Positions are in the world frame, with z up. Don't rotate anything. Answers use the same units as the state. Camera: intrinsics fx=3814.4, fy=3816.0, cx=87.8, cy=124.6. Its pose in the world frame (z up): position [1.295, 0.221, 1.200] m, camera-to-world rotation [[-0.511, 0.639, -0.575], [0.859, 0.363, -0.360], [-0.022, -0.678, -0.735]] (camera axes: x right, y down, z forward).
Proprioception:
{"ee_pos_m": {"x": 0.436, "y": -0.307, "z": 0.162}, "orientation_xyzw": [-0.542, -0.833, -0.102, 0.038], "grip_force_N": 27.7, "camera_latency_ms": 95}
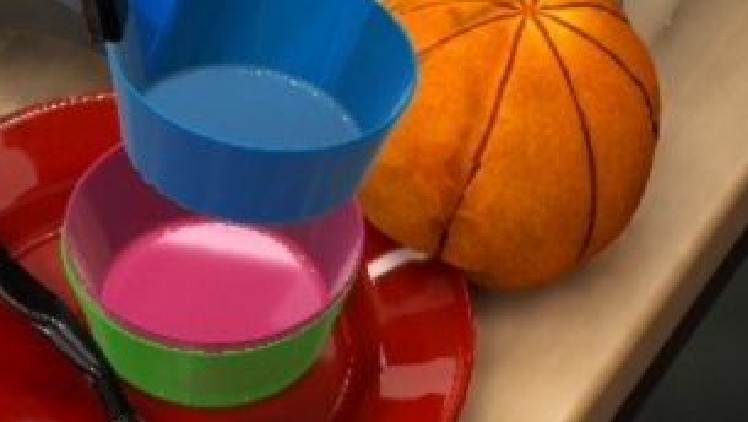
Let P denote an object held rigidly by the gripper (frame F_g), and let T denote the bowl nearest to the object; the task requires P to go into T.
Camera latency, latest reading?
95 ms
